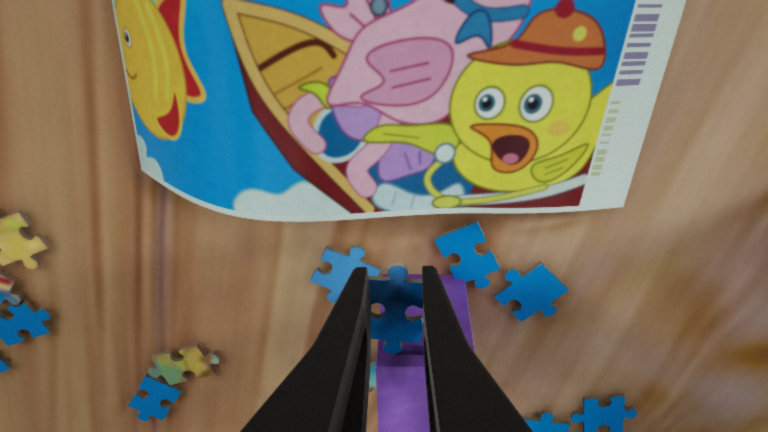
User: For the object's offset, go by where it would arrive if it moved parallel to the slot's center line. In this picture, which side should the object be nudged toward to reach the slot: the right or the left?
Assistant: It should be nudged toward the right.
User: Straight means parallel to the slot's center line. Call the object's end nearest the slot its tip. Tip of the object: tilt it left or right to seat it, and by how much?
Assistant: Right by 4°
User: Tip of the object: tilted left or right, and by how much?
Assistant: Left by 4°
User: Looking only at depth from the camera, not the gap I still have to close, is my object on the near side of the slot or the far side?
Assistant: It's on the near side.
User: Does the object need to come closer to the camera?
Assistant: No.
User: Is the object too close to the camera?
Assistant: Yes.
